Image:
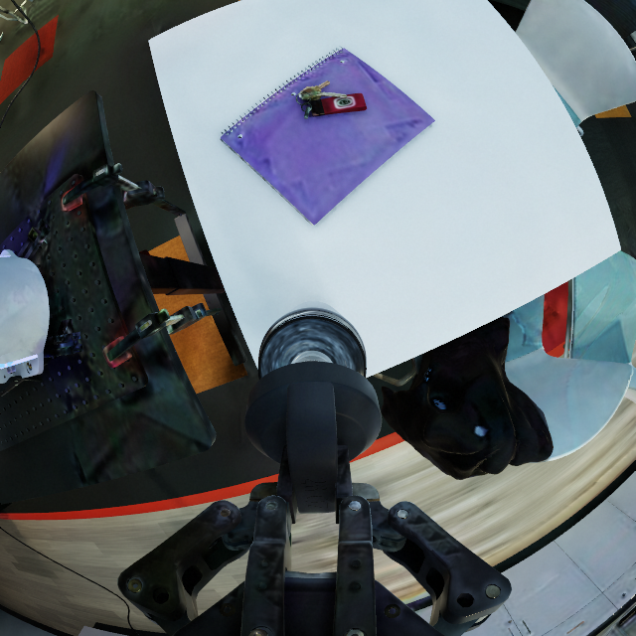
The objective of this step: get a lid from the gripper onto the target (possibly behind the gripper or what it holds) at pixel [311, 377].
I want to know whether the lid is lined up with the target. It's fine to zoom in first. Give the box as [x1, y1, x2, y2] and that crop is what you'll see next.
[240, 300, 470, 530]
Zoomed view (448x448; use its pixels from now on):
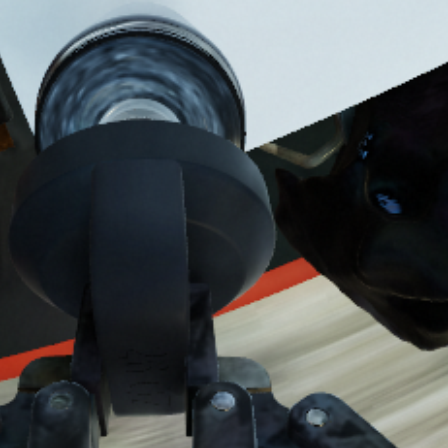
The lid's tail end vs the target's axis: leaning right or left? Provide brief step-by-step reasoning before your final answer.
Leading end at (141, 215)
50 mm back along its center line: (146, 365)
If it were straight, that would be at (139, 296)
The difference has a component of 8.6 px right
At about 4.35 px/mm, that's 8.6 / 4.35 = 2.0 mm
Its tail end leans asin(2.0 / 50) = 2° that way, so its leading end points left
Final answer: right
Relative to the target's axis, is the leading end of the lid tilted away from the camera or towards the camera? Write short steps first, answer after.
If it were straight, the lid would be seen about 21° from end-on
It's seen about 49° from end-on
Its tail end leans 49 - 21 = 28° away from the camera, so its leading end points towards the camera
Final answer: towards
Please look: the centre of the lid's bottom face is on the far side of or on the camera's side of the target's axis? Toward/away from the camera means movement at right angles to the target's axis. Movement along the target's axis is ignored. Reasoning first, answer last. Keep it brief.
Leading end at (141, 215), target at (139, 151)
Gap along the axis ≈ 24.0 mm
Pushed straight on, it lands at (141, 189)
Its miss has a component of 37.9 px away from the camera
Scale that way ≈ 2.87 px/mm
Offset = 37.9 / 2.87 = 13.2 mm
Final answer: far side
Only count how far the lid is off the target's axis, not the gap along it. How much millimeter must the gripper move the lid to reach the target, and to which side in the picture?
1.1 mm to the left
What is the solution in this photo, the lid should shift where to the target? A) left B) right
A
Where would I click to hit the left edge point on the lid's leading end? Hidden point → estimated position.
(14, 213)
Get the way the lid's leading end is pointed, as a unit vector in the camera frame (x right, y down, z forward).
[-0.03, -0.53, 0.85]
